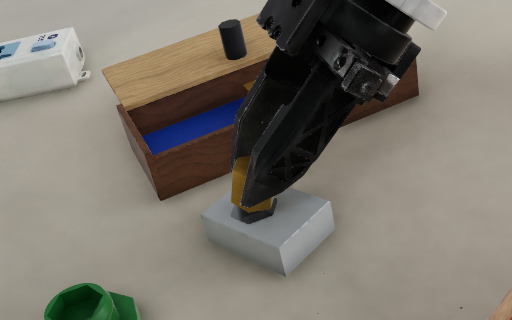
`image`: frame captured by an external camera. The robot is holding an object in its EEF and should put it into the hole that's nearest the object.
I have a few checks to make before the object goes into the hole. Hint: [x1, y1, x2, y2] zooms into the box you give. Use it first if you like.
[200, 160, 300, 260]
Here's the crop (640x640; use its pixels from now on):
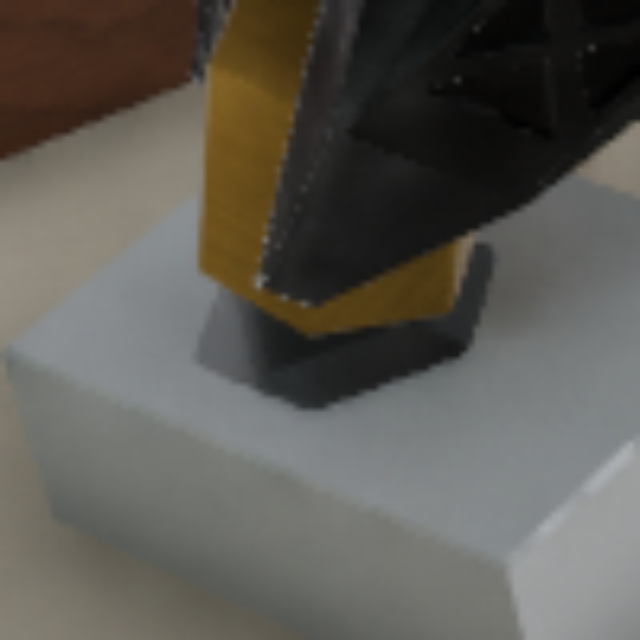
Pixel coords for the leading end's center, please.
(337, 255)
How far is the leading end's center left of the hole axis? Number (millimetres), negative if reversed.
-0.3
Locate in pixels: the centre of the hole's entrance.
(346, 305)
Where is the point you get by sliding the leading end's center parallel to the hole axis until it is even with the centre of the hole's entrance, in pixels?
(349, 304)
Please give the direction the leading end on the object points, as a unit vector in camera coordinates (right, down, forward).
[-0.06, 0.84, 0.54]
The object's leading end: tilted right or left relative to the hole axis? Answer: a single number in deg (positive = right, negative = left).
-15
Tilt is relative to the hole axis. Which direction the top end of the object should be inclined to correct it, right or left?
It should be inclined to the left.
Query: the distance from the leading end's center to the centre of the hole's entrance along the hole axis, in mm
4.8
